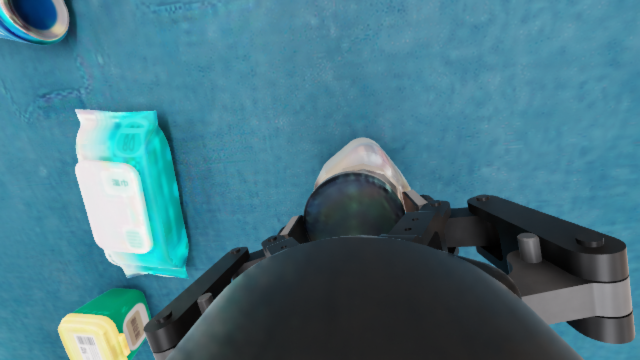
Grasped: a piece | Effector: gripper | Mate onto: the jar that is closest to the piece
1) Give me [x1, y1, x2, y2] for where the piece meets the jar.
[290, 150, 450, 310]
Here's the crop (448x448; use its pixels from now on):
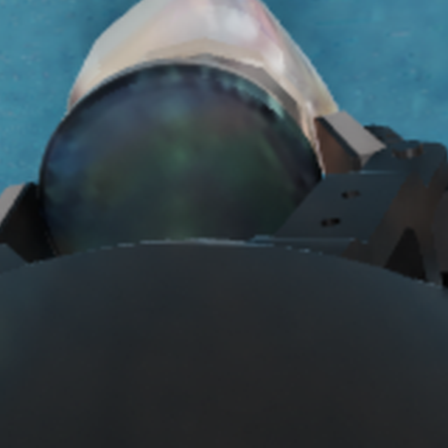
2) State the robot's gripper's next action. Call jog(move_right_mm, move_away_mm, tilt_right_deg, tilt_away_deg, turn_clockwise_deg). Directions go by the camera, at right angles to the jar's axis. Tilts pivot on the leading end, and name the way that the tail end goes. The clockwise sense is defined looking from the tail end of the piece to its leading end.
jog(6.6, -0.2, -1, 6, 0)
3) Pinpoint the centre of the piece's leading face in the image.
x=179, y=191
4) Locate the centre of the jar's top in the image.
x=203, y=156
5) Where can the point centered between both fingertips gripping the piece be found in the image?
x=180, y=189
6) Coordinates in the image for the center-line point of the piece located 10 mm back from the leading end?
x=180, y=205
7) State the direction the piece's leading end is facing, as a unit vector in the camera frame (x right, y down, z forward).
[0.12, -0.19, 0.97]
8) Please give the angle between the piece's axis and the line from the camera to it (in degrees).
19.6
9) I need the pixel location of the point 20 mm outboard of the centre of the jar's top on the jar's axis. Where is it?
x=206, y=188
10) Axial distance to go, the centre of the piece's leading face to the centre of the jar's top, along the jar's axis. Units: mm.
20.4 mm
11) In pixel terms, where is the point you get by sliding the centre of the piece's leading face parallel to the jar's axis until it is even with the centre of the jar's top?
x=178, y=158
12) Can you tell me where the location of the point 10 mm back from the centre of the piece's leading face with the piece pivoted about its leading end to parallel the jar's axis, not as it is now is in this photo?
x=179, y=209
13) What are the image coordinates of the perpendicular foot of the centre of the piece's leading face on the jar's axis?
x=206, y=189
